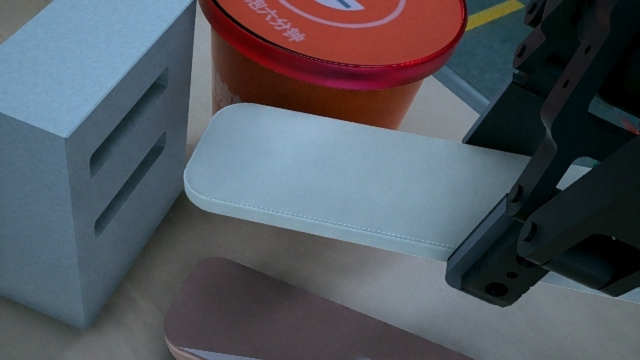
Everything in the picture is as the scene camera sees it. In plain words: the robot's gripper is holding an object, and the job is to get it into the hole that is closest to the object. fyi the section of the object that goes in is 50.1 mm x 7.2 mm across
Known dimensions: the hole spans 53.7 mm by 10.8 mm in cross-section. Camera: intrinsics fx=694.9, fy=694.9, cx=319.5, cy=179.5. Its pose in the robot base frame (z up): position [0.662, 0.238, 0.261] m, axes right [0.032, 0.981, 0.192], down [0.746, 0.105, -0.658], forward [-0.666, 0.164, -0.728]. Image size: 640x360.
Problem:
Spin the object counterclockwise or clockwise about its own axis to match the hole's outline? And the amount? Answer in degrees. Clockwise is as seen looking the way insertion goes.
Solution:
Counterclockwise, 0.7°

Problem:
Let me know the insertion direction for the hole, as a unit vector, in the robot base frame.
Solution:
[-0.36, -0.93, 0.00]

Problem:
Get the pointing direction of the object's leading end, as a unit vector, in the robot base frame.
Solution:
[-0.25, -0.96, -0.14]

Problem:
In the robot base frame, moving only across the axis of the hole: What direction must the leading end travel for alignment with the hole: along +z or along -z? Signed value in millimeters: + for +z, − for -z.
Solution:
0

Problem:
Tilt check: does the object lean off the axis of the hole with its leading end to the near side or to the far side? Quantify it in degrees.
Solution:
Far side, 2.2°

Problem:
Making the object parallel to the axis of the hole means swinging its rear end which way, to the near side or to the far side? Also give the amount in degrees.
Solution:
Far side, 2.2°

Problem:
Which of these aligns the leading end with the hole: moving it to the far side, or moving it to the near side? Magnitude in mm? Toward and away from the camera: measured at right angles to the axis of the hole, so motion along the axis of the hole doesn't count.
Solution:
0 mm

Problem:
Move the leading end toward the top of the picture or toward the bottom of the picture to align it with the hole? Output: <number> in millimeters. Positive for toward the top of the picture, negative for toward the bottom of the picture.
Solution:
1

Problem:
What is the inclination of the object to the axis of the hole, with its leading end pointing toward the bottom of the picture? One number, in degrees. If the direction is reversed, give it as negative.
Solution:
9.8

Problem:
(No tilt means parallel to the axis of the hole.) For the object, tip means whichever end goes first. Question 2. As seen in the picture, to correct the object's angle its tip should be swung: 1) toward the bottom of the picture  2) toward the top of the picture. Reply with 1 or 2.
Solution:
2
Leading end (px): [198, 146]
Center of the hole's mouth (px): [132, 119]
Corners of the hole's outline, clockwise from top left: [168, 64], [167, 86], [90, 180], [89, 158]
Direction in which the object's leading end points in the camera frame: [-0.97, -0.20, 0.12]
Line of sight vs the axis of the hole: 69.4°
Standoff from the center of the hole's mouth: 26 mm
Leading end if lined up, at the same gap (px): [199, 145]
